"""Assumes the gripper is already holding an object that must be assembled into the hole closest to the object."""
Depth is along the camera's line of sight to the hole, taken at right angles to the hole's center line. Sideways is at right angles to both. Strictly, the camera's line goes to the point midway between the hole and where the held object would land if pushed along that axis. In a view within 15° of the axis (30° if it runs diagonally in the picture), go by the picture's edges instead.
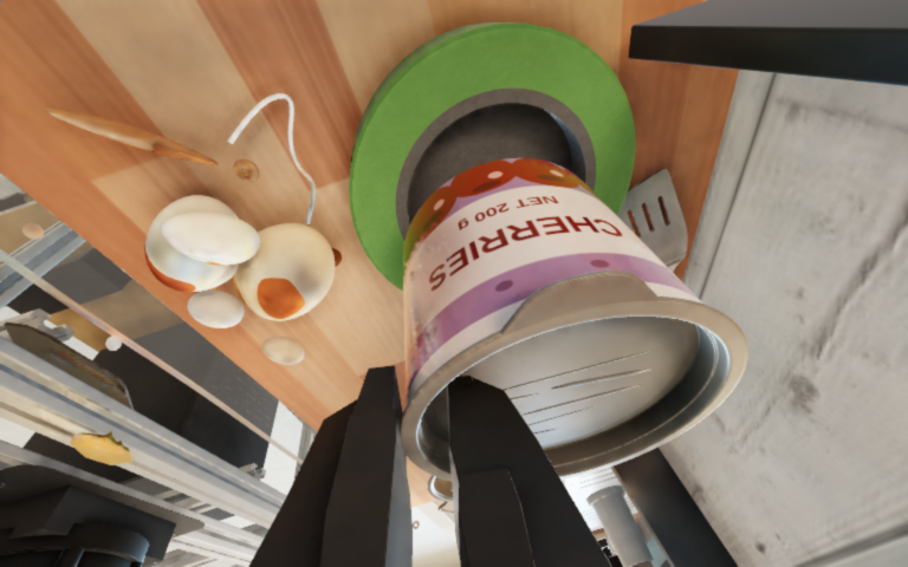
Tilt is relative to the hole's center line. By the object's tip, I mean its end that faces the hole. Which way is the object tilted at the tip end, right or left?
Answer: Right
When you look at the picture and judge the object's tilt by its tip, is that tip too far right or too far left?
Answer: The tip is too far right.
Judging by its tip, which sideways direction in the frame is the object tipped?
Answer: Right
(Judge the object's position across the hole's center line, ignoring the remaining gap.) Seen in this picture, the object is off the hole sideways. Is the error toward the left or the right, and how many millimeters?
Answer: Toward the left, 7.9 mm
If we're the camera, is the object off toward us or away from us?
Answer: away from us
